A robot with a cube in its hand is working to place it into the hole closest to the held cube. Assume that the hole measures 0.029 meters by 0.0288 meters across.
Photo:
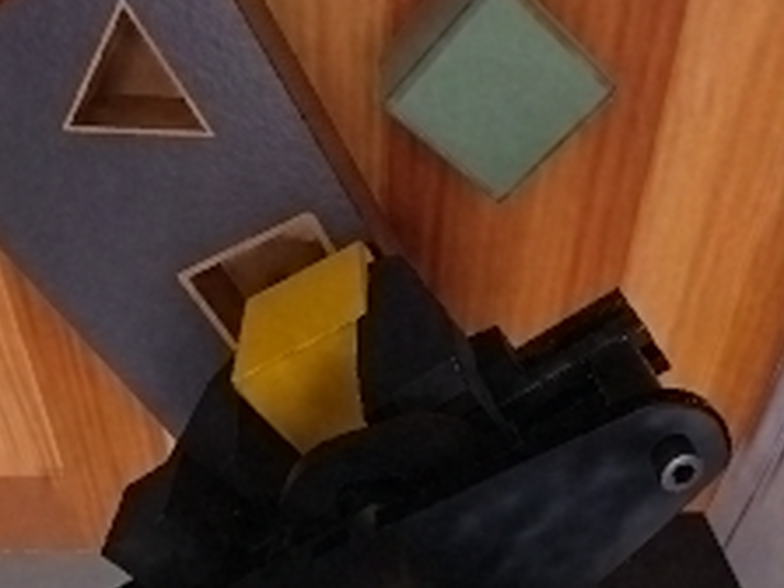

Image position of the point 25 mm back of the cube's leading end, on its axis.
[337, 389]
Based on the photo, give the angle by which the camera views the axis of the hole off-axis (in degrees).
35°
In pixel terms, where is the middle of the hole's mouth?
[281, 301]
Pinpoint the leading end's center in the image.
[335, 319]
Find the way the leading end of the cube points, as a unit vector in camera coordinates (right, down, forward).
[-0.05, -0.50, 0.87]
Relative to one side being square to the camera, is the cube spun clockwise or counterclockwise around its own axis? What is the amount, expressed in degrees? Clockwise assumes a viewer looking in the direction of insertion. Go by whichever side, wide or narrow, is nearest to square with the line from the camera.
counterclockwise, 29°
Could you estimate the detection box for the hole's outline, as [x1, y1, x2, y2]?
[186, 220, 372, 372]
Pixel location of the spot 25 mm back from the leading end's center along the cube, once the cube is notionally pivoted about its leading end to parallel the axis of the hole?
[335, 399]
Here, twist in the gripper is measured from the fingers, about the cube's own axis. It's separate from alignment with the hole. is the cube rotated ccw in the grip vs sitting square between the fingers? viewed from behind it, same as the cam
no
